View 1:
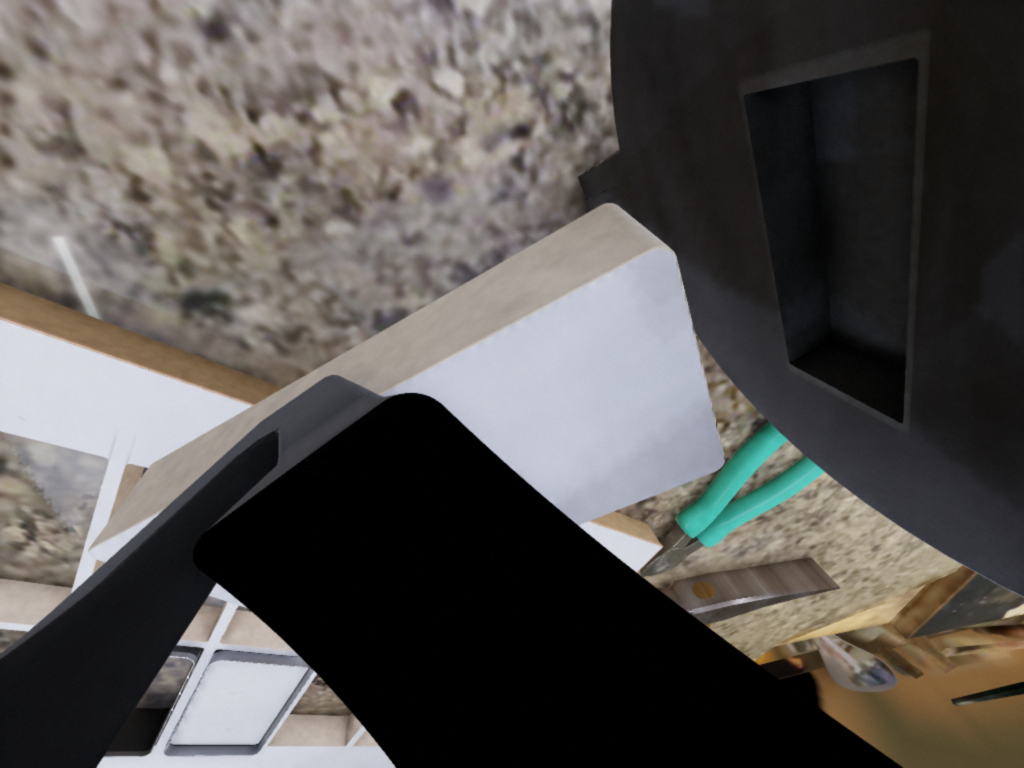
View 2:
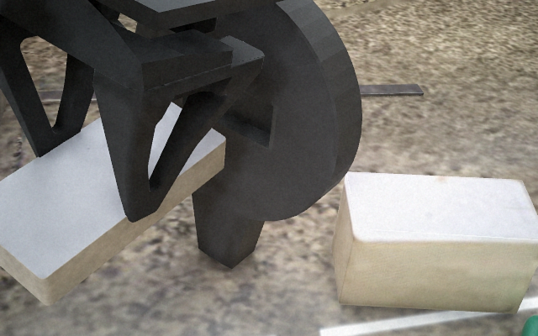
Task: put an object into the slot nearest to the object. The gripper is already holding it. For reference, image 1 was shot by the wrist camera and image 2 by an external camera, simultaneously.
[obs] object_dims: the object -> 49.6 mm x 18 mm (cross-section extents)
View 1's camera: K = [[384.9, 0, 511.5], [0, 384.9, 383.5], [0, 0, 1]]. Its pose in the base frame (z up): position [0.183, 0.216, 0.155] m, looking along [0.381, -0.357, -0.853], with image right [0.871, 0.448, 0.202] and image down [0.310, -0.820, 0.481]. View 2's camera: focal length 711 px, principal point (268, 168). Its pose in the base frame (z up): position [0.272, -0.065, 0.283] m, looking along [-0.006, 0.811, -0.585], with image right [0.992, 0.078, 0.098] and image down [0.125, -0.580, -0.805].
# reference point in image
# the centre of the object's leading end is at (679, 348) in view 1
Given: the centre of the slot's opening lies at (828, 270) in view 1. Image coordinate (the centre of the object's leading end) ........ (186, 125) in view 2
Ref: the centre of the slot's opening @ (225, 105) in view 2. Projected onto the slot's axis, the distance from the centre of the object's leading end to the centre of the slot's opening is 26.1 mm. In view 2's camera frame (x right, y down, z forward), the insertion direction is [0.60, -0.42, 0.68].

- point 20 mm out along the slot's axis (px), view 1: (716, 337)
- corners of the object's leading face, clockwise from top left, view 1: (617, 197), (673, 239), (727, 466), (682, 402)
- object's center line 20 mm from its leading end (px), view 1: (570, 399)
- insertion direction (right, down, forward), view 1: [0.84, -0.53, -0.10]
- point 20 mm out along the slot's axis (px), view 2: (198, 120)
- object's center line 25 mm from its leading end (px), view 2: (148, 153)
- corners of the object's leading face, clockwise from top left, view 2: (148, 86), (228, 138), (225, 166), (149, 114)
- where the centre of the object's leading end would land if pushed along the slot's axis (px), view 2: (223, 105)
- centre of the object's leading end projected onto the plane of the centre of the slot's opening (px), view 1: (823, 261)

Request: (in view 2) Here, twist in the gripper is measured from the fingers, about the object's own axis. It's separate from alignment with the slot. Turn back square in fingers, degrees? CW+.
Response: -5°

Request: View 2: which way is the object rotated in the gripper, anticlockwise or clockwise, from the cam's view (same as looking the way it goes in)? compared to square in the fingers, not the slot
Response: clockwise

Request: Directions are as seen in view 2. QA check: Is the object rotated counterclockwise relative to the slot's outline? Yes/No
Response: No

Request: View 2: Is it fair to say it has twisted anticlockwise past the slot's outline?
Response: No

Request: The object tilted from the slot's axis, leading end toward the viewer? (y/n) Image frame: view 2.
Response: yes

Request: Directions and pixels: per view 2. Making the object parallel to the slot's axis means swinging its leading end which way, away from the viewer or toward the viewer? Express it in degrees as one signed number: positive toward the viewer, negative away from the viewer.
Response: -7

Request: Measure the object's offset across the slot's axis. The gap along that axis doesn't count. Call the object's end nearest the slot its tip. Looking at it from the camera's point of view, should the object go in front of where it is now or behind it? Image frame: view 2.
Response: front

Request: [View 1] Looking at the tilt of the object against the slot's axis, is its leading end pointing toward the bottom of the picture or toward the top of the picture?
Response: down

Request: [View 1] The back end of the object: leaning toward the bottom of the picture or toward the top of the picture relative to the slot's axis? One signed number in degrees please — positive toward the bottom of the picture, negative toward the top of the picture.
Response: -6

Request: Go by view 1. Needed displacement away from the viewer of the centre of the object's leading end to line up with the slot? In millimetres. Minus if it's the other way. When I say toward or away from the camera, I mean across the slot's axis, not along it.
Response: 0
